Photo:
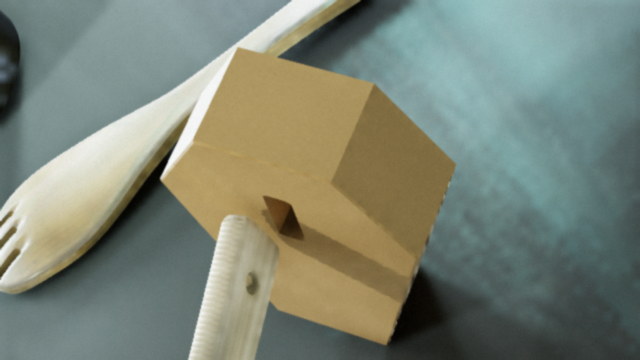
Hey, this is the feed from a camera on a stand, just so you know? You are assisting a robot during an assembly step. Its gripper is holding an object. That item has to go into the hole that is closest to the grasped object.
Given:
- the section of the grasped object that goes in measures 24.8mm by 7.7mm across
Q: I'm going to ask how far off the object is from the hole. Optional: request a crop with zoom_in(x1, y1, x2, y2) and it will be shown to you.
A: zoom_in(100, 100, 360, 360)
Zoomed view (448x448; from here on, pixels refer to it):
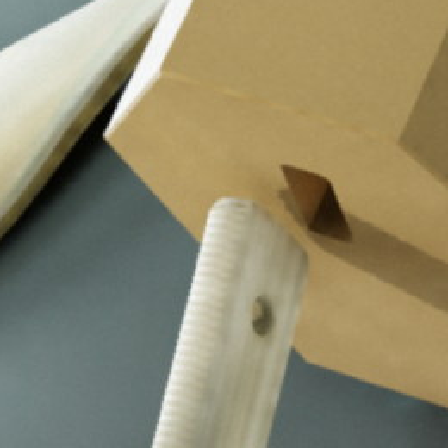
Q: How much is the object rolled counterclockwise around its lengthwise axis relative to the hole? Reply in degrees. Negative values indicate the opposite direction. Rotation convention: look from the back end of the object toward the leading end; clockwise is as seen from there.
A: +13
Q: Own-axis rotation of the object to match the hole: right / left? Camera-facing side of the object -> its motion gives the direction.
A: right
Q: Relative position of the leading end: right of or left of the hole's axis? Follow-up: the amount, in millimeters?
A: left, 6.6 mm
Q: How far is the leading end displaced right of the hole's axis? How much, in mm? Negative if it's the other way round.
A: -6.6
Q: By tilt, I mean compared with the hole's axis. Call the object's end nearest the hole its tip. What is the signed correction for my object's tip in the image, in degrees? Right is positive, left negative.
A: 9°
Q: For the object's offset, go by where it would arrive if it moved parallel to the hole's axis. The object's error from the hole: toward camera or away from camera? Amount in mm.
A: Away from camera, 6.4 mm.
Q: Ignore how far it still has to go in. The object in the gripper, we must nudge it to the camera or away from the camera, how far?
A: To the camera, 6.4 mm.
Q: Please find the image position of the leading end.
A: (266, 220)
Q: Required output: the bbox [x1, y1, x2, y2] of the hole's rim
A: [278, 162, 356, 245]
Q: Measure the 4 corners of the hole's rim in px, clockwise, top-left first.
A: (278, 162), (328, 177), (356, 245), (309, 231)
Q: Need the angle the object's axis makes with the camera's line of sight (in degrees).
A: 70°
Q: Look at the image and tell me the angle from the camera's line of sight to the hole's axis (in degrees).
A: 70°
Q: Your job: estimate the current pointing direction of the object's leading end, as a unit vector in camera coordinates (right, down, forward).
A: [0.23, -0.90, 0.38]
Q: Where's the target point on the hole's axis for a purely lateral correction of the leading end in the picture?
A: (309, 225)
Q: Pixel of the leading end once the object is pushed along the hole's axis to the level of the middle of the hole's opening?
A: (275, 200)
